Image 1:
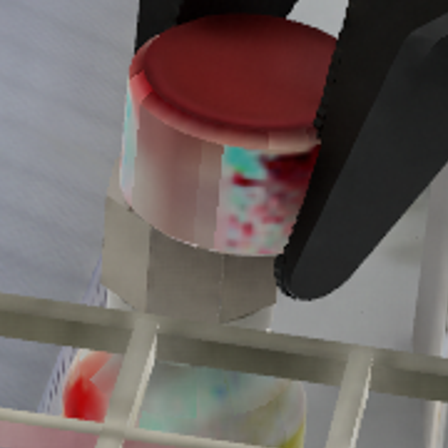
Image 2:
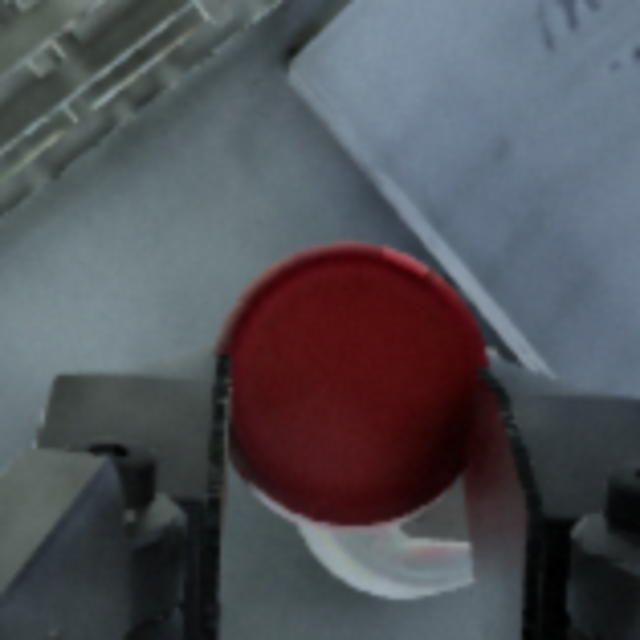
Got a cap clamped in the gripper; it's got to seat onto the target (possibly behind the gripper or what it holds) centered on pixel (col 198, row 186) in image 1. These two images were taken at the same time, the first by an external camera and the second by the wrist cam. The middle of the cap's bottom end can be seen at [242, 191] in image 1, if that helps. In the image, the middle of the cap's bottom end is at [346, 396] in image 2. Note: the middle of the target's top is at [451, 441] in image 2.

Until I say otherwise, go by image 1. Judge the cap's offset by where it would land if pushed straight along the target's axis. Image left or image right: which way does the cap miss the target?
Image right
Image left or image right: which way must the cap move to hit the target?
Image left
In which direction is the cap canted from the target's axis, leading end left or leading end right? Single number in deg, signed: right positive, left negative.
-1
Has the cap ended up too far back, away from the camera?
No
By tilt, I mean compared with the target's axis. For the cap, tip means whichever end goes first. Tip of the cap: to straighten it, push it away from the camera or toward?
Toward
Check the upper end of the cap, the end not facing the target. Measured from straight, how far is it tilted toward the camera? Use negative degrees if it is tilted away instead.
2°
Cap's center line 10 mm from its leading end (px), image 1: [252, 99]
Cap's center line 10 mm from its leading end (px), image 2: [349, 385]
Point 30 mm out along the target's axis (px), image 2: [491, 410]
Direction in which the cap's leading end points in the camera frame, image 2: [0.05, 0.30, 0.95]
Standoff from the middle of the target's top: 5 mm
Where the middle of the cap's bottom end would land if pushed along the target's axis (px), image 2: [342, 402]
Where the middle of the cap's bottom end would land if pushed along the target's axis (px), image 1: [239, 238]
